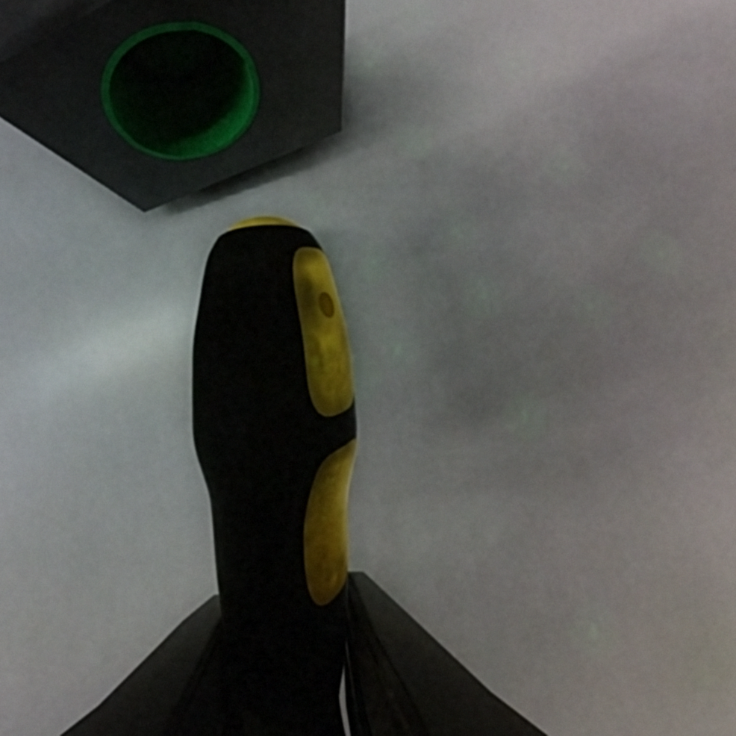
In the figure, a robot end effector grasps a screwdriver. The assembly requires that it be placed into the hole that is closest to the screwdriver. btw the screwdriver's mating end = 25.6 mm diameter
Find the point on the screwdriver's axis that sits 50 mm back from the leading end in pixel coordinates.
(280, 534)
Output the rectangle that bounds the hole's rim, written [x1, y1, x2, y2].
[108, 30, 253, 155]
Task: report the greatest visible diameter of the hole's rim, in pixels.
145 px
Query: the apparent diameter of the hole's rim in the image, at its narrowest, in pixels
124 px
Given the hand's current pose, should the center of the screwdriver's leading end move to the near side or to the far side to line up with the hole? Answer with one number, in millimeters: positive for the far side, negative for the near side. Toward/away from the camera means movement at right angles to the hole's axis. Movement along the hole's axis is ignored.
-3.6
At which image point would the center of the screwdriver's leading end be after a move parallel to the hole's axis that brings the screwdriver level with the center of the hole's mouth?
(228, 110)
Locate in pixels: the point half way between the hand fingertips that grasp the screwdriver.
(287, 642)
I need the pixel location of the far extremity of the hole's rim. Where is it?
(203, 153)
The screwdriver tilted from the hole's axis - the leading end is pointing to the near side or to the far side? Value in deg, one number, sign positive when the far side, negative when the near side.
-11
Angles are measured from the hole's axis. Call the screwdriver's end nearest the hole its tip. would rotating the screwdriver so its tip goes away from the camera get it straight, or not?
yes
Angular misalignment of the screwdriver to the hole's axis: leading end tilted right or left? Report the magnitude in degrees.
Right, 13°
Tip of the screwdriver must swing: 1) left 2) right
1
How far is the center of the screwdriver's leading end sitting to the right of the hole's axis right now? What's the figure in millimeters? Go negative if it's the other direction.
8.0
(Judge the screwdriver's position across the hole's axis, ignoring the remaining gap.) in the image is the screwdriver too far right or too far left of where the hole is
too far right
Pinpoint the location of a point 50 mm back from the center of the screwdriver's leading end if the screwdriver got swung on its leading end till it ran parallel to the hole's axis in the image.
(374, 572)
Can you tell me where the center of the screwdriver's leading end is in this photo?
(263, 219)
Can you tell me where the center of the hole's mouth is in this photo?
(186, 106)
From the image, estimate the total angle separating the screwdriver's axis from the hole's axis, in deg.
17°
